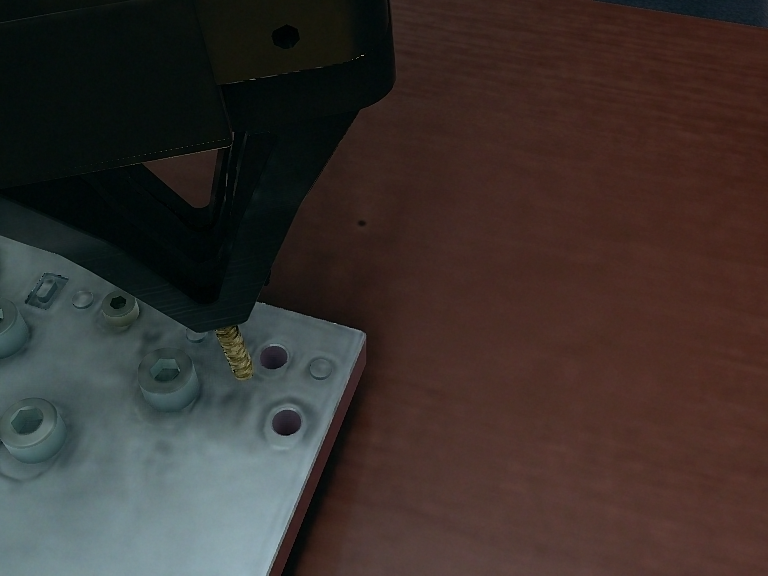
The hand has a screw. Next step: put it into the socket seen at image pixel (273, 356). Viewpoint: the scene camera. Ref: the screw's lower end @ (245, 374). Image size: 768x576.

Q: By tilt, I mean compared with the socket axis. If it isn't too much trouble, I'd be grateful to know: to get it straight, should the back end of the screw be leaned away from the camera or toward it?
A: Toward
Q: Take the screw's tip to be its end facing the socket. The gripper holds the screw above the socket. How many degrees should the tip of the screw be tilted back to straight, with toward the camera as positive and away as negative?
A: -2.2°
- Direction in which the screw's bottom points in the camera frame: [0.10, 0.61, 0.79]
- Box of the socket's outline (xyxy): [259, 345, 287, 368]
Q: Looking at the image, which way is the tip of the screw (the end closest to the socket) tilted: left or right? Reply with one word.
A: right
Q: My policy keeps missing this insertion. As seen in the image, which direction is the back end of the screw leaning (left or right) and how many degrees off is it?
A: Left, 5.9 degrees
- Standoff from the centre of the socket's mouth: 3.6 mm
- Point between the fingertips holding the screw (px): (217, 290)
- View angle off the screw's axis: 35.3°
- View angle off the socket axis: 33.2°
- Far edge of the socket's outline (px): (271, 345)
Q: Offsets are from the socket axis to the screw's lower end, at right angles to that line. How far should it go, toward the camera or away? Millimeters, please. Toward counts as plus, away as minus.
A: -5.6 mm
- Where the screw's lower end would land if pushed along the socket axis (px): (247, 382)
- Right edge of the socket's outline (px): (287, 353)
